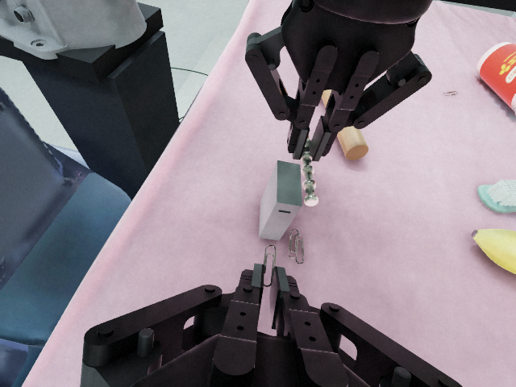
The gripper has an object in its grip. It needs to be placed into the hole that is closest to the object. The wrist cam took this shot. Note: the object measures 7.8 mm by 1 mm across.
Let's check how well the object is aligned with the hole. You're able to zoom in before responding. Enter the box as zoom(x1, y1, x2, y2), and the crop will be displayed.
zoom(200, 170, 320, 290)
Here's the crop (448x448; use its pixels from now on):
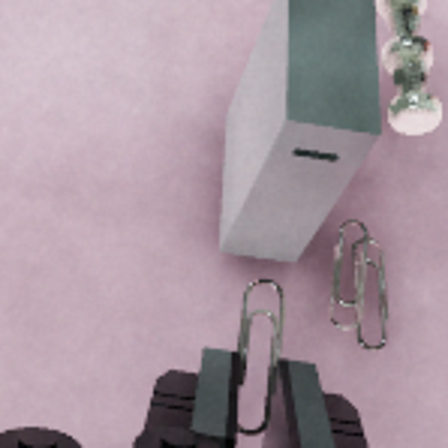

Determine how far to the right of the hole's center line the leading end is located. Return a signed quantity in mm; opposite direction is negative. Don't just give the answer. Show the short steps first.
Leading end at (267,279), hole at (316,155)
Gap along the axis ≈ 26.9 mm
Pushed straight in, it lands at (270,153)
Its miss has a component of 45.8 px to the left
Scale that way ≈ 5.07 px/mm
Offset = 45.8 / 5.07 = 9.0 mm
Answer: -9.0

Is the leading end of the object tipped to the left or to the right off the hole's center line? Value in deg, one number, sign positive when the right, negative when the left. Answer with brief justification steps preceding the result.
Leading end at (267,279)
20 mm back along its center line: (255,386)
If it were straight, that would be at (264,387)
The difference has a component of 8.6 px to the left
At about 5.85 px/mm, that's 8.6 / 5.85 = 1.5 mm
Its tail end leans asin(1.5 / 20) = 4° that way, so its leading end points to the right
Answer: 4

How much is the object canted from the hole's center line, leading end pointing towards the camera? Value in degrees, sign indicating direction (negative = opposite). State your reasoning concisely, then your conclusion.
If it were straight, the object would be seen about 66° from end-on
It's seen about 65° from end-on
Its tail end leans 66 - 65 = 1° nearer to the camera, so its leading end points further from the camera
Answer: -1
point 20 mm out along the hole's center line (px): (316,247)
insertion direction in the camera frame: [0.05, -0.82, 0.57]
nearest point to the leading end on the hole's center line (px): (316,281)
